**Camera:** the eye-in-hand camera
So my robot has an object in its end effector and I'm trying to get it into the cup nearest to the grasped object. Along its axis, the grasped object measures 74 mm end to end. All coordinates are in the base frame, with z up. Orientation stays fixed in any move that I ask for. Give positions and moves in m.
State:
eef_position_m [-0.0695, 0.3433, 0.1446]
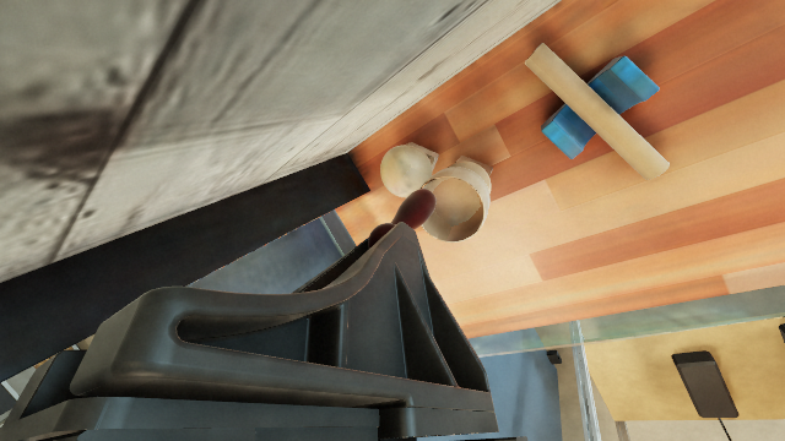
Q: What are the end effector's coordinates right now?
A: [-0.0695, 0.3433, 0.1446]
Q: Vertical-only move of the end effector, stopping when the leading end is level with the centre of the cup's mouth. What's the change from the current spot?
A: [0.0000, 0.0000, -0.0010]
